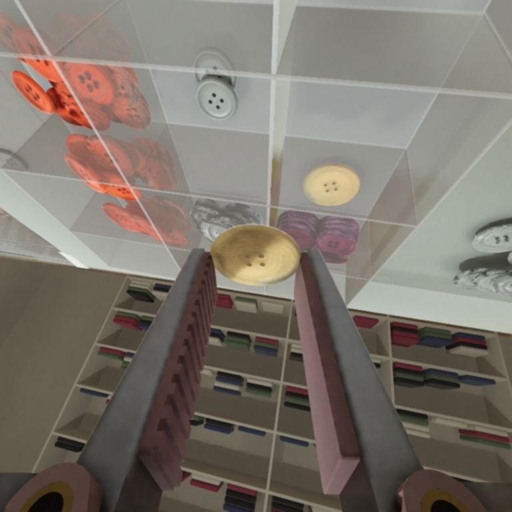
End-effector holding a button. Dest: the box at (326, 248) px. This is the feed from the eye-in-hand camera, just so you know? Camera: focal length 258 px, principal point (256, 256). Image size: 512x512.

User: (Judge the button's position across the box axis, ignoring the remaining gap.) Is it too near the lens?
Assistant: Yes
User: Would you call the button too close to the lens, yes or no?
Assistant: Yes
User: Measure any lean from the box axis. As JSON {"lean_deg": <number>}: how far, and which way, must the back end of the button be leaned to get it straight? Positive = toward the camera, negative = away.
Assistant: {"lean_deg": -9}
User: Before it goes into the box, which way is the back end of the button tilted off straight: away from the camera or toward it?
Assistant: The back end is tilted 9° toward the camera.
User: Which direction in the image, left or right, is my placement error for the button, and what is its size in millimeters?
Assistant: Left, 26.8 mm
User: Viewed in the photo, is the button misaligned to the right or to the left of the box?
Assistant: Left
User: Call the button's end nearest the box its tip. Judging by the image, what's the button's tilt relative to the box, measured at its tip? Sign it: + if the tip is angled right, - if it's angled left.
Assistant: -8°
